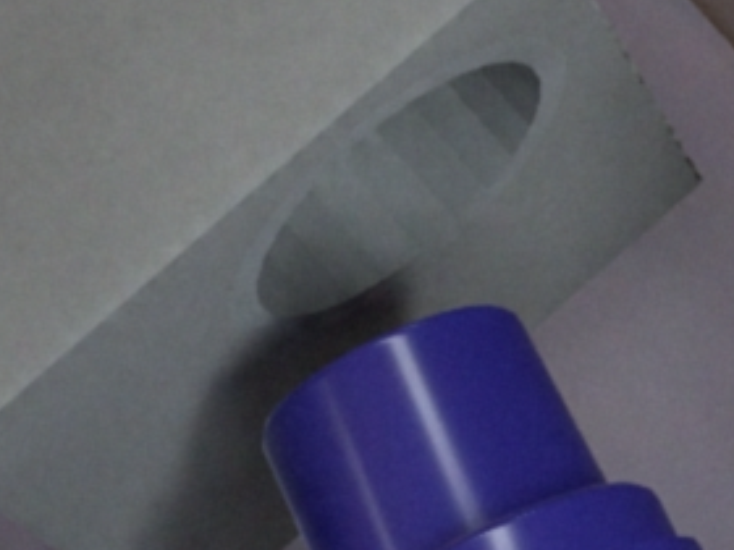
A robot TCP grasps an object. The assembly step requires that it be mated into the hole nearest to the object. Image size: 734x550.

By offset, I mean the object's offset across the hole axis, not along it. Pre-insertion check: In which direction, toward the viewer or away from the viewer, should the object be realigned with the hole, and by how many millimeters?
Toward the viewer, 2 mm

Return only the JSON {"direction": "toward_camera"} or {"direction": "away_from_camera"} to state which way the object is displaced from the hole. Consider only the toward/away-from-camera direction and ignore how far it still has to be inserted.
{"direction": "away_from_camera"}

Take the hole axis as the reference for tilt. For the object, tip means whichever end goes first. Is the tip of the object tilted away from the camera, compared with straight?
No

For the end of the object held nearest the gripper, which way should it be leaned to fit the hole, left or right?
right

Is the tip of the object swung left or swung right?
It's swung right.
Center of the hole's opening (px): [400, 190]
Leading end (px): [386, 371]
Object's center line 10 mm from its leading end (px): [437, 475]
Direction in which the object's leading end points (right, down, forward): [-0.44, -0.84, 0.32]
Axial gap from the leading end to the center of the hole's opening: 11 mm
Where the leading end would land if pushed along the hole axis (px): [309, 281]
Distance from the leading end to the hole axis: 11 mm
